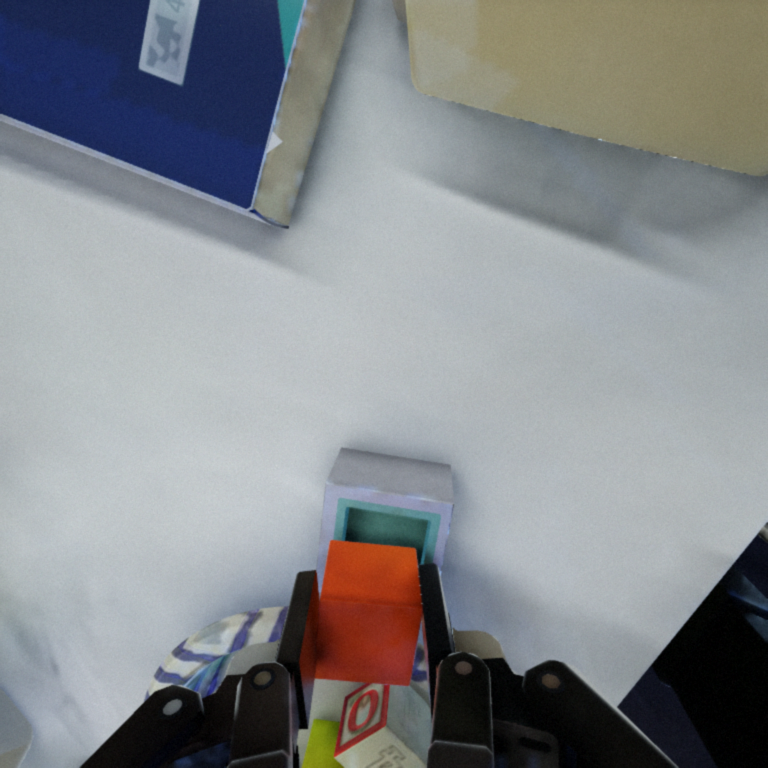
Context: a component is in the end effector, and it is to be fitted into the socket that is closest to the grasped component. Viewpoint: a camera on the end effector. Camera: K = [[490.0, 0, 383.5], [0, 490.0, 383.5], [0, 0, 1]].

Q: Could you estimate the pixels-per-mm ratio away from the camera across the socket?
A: 2.4
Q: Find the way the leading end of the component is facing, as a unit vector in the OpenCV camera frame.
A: [-0.01, -0.28, 0.96]
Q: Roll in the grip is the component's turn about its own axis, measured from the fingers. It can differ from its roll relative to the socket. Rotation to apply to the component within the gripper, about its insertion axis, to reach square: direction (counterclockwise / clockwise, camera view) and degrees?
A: counterclockwise, 10°
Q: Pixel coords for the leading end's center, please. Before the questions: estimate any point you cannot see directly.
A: (368, 578)
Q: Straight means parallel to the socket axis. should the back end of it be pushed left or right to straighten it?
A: left
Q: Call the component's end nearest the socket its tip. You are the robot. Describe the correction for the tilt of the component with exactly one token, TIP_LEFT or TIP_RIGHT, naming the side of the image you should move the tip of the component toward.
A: TIP_RIGHT
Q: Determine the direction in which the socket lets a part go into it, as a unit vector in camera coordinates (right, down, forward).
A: [0.09, -0.26, 0.96]
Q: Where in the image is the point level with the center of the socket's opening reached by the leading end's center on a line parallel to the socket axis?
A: (371, 565)
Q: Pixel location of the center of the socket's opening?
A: (382, 550)
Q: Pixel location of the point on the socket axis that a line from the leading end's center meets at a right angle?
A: (380, 563)
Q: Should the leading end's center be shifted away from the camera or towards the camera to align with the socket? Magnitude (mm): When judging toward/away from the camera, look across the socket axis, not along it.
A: 7.1 mm towards
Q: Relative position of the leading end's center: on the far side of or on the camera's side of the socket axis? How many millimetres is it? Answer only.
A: 7.1 mm to the far side
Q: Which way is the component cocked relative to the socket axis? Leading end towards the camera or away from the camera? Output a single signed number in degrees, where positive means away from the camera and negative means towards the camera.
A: -1
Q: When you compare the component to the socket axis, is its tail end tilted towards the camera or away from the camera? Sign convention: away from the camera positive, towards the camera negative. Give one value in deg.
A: +1
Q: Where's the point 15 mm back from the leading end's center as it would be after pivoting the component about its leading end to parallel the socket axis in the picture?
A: (362, 608)
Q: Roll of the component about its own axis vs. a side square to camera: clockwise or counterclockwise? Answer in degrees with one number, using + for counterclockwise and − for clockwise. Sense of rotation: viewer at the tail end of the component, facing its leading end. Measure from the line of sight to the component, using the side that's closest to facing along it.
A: -5
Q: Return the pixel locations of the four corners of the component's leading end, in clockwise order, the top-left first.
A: (329, 538), (416, 546), (405, 616), (322, 608)
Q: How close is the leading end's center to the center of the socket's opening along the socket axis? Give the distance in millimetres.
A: 7.7 mm
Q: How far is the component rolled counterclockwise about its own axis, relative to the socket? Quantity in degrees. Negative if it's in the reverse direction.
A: +1
